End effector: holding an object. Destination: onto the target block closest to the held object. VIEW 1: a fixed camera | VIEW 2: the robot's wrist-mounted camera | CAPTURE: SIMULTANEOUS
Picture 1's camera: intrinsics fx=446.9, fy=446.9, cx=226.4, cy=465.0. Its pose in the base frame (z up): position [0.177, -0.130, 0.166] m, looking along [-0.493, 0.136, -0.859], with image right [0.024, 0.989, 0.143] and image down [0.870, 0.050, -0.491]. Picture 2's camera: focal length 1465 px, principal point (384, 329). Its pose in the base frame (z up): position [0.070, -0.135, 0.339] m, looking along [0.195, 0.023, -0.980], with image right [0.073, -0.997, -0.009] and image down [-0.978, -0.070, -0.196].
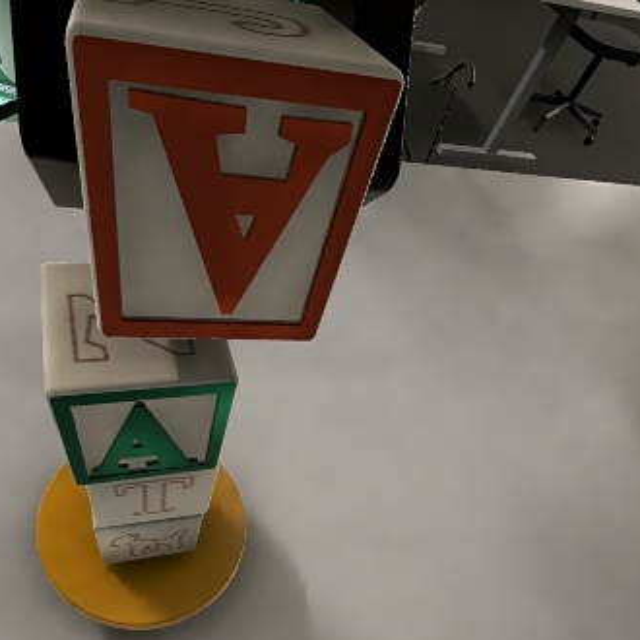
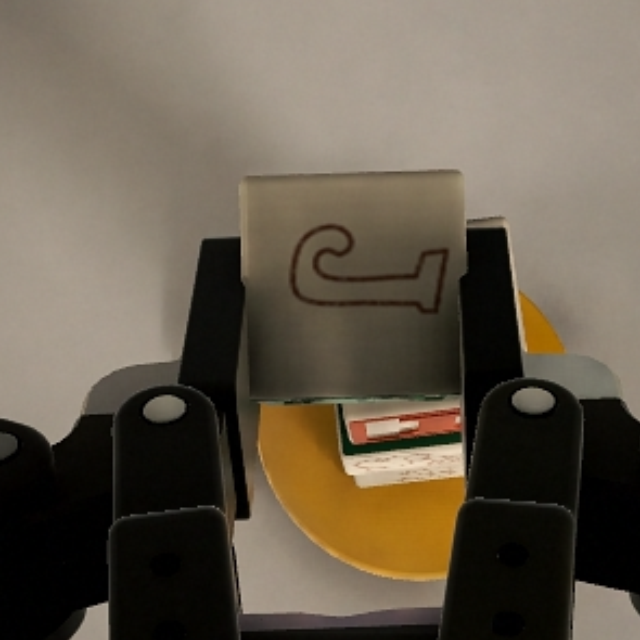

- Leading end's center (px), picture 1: (200, 281)
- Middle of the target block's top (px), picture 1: (135, 316)
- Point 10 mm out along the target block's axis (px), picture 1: (133, 264)
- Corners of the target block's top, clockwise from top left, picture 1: (37, 259), (205, 256), (242, 380), (42, 396)
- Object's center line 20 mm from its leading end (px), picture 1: (214, 129)
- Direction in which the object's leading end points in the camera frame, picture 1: [-0.13, 0.60, 0.79]
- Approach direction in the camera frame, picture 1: [-0.14, 0.49, 0.86]
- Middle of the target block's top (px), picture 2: (427, 316)
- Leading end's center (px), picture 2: (360, 304)
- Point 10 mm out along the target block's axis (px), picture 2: (428, 303)
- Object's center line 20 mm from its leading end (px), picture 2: (356, 291)
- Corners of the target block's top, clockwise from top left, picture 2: (321, 235), (508, 212), (535, 399), (343, 423)
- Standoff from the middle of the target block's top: 8.0 mm
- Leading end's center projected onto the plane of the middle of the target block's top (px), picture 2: (361, 314)
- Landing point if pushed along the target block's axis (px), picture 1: (196, 320)

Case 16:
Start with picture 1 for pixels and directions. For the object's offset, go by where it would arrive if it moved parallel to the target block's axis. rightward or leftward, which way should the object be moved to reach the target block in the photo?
leftward

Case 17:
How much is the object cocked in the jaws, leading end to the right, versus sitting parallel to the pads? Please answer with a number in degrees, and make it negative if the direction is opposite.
0

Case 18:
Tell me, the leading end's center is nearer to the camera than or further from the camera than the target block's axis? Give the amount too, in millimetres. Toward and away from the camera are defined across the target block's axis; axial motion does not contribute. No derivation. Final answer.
0.3 mm further

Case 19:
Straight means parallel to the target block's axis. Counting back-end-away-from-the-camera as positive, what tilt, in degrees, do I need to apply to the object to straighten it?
-7 degrees

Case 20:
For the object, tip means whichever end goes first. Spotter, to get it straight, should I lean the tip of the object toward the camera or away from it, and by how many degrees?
Away from the camera, 7°

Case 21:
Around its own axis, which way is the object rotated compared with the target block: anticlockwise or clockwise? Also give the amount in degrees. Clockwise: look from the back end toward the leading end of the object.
6° clockwise

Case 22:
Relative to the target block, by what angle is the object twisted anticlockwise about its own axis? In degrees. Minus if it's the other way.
-6

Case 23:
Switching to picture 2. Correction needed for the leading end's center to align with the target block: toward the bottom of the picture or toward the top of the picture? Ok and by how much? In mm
0.3 mm down
